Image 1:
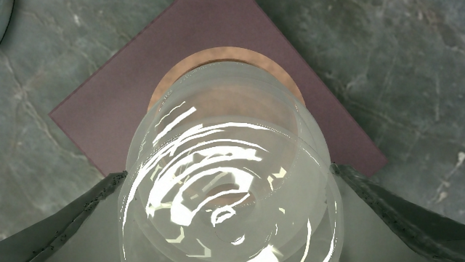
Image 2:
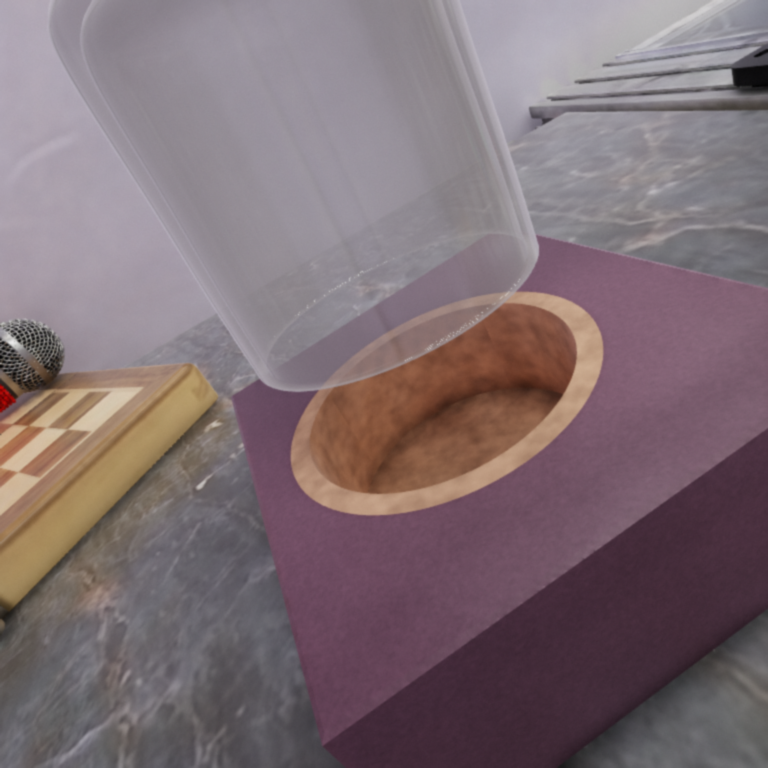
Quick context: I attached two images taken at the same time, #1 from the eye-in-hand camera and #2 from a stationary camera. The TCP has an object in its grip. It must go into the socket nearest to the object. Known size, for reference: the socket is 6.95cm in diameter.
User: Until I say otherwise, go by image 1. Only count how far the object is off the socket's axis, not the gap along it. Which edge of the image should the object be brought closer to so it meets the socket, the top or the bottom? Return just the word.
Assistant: top
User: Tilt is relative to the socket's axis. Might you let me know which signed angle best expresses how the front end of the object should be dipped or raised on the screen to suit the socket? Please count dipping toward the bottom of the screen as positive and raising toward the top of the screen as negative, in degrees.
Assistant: +4°
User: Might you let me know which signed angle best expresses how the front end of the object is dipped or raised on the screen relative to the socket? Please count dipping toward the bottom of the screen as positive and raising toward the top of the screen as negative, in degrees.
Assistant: -4°
